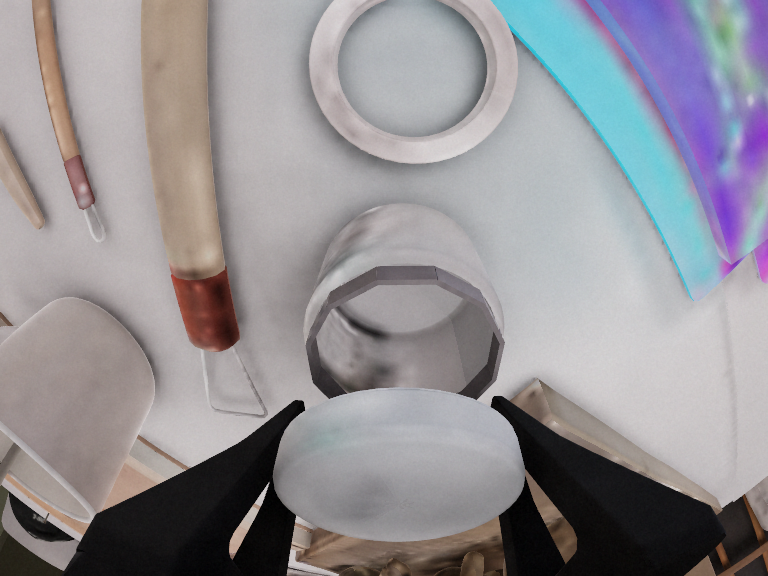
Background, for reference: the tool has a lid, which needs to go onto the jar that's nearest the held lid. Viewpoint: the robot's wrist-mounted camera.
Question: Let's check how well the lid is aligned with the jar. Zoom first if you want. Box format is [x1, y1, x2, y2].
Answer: [220, 176, 620, 576]
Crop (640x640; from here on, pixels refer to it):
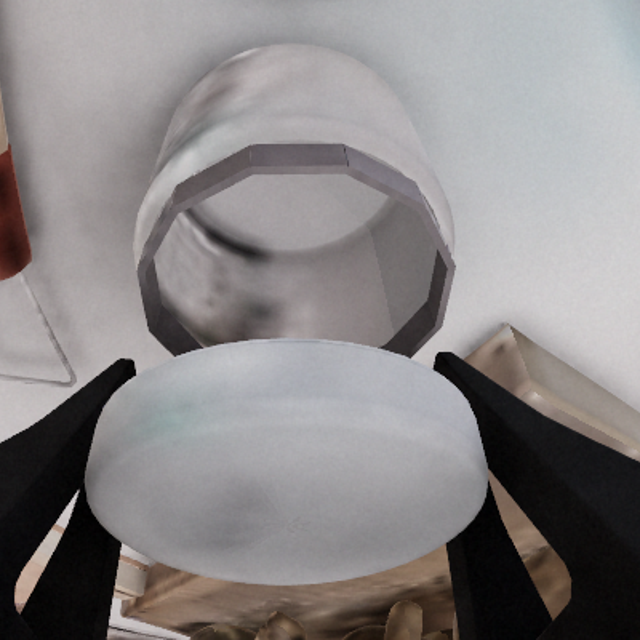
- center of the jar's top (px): (296, 303)
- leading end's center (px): (286, 465)
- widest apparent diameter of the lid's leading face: 379 px
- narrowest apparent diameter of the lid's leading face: 200 px
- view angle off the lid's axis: 59°
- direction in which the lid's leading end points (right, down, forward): [0.02, -0.52, 0.86]
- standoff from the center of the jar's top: 22.6 mm
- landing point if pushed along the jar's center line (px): (284, 362)
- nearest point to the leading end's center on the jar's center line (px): (301, 410)
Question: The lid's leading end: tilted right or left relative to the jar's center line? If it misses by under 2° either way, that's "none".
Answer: none
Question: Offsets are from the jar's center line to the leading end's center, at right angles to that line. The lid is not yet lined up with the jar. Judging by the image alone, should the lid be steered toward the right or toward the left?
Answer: Toward the right
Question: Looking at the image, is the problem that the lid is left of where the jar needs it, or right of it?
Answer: It's left of it.
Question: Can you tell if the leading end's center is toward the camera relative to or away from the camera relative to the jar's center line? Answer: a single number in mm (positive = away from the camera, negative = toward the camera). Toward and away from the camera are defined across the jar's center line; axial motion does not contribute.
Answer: 15.0
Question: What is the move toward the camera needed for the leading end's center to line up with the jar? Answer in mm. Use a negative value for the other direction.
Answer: 15.0
